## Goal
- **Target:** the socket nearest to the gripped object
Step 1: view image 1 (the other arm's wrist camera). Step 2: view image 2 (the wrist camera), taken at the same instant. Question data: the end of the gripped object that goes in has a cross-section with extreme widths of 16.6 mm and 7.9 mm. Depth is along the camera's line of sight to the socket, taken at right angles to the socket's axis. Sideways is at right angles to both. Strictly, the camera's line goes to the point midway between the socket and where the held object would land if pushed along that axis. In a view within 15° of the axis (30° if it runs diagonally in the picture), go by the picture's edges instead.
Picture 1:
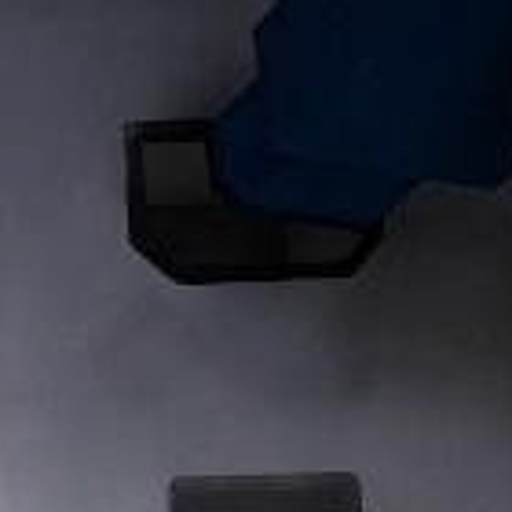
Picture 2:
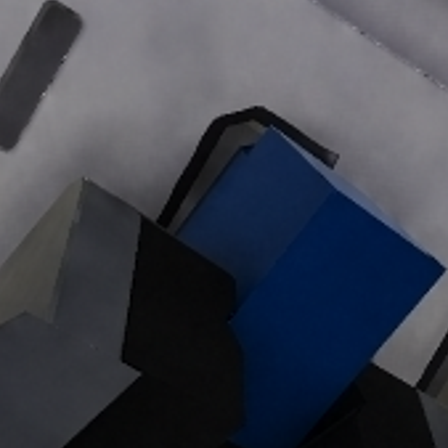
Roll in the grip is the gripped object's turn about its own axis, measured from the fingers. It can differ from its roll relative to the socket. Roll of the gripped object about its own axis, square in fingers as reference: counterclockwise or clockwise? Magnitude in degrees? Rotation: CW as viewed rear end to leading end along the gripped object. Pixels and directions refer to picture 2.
Counterclockwise, 0.7°
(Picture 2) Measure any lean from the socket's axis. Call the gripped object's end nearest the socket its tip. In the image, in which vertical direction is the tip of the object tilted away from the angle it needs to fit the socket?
Up
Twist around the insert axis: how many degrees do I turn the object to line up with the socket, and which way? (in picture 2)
4.3°, counterclockwise
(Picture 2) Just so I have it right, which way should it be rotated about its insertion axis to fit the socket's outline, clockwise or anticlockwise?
Anticlockwise
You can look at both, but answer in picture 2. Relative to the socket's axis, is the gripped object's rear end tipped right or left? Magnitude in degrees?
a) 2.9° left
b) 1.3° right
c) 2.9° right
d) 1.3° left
c
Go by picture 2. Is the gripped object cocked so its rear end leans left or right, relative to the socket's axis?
Right
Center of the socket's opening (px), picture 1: (255, 199)
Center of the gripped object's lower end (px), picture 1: (292, 184)
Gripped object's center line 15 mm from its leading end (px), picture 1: (435, 52)
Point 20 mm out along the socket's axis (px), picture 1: (404, 63)
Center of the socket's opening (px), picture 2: (237, 208)
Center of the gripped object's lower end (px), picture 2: (233, 211)
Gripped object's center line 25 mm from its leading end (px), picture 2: (299, 326)
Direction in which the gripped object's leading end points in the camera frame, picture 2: [-0.20, -0.37, 0.91]
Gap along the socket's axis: 4.6 mm
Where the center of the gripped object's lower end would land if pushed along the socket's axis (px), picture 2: (226, 206)
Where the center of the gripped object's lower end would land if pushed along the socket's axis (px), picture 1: (261, 212)
